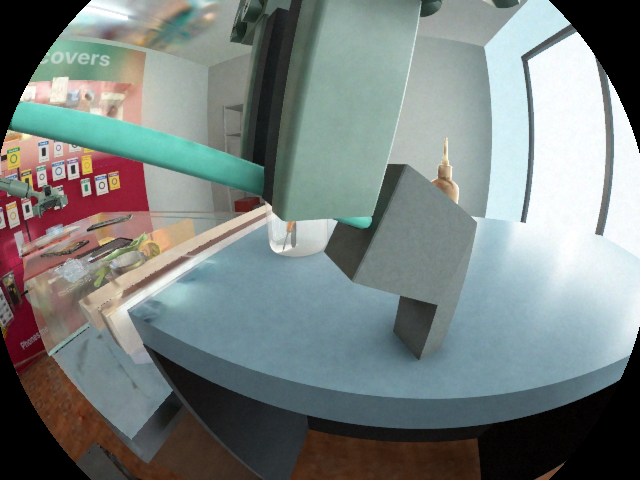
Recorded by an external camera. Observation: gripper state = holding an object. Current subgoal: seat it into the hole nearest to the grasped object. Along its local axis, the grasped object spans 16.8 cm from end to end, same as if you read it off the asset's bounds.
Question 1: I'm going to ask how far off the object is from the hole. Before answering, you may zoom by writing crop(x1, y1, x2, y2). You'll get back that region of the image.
crop(320, 190, 420, 290)
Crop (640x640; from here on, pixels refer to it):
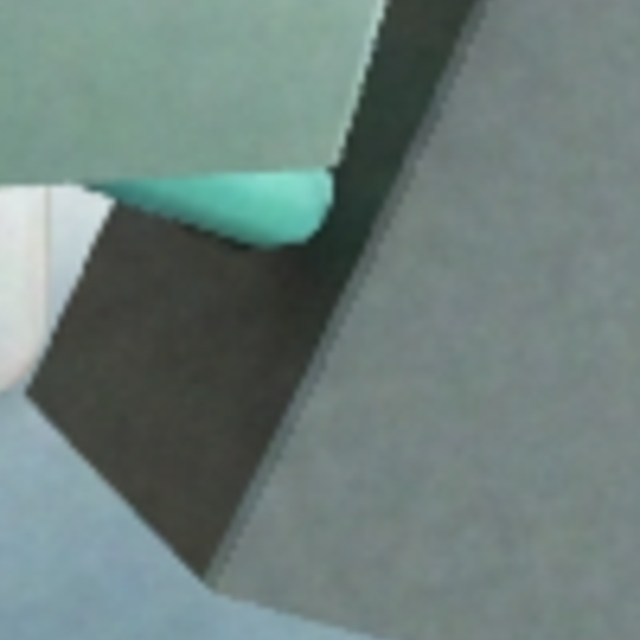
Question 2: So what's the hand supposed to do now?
Swing the object's rear end 2.0 deg up in the image and 15.7 deg away from the camera, pivoting on its leading end. Shift the object 8 mm away from the camera. Then guide it straight in.
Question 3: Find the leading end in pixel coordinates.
(287, 191)
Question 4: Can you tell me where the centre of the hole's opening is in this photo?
(231, 162)
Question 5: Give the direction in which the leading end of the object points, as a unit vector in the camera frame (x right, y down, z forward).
[0.76, 0.19, 0.62]
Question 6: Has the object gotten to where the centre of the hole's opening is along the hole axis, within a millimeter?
Yes
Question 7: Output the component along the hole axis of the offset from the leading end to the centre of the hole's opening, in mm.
1
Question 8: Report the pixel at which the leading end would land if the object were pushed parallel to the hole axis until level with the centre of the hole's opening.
(301, 198)
